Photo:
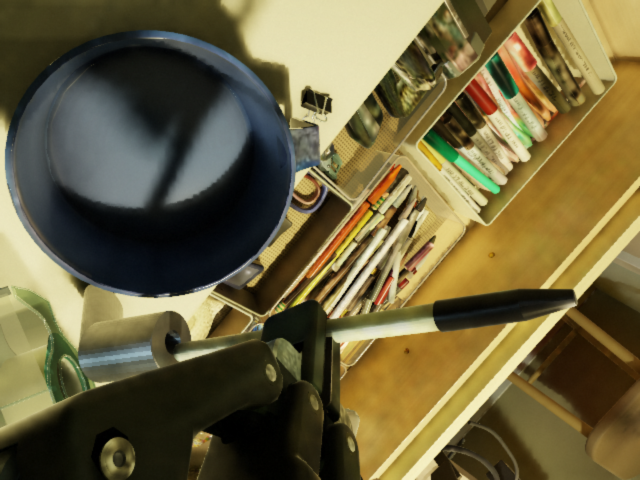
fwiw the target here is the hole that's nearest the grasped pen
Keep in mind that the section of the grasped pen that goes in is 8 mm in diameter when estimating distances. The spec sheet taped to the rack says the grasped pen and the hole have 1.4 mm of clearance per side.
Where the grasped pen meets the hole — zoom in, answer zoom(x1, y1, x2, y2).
zoom(140, 290, 240, 390)
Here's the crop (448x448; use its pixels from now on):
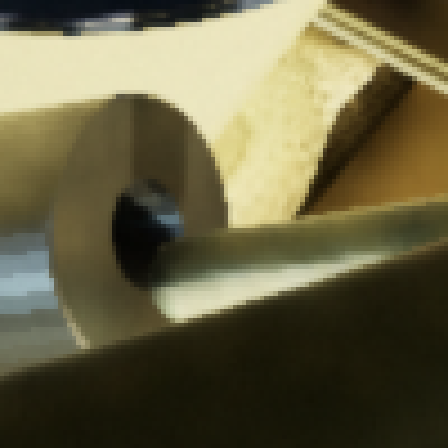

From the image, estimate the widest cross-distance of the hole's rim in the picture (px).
113 px

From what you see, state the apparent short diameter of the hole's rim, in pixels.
70 px

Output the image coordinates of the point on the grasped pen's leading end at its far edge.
[217, 274]

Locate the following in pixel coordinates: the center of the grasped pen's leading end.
[182, 279]

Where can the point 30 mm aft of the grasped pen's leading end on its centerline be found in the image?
[397, 249]

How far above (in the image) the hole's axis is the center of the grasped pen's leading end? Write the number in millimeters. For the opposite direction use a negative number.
-4.7

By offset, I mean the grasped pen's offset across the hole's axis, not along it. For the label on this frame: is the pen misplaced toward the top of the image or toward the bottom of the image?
Bottom

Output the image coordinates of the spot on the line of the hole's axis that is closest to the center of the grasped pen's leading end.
[178, 229]

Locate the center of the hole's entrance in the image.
[148, 233]

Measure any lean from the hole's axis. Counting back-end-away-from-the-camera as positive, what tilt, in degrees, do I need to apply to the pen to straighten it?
17 degrees

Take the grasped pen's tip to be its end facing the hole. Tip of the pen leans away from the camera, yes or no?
Yes

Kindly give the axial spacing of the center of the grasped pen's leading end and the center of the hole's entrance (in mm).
3.5 mm

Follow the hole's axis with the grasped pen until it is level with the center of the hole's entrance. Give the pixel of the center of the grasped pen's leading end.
[152, 283]

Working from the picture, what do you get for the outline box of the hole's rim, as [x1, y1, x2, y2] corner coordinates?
[112, 177, 182, 290]
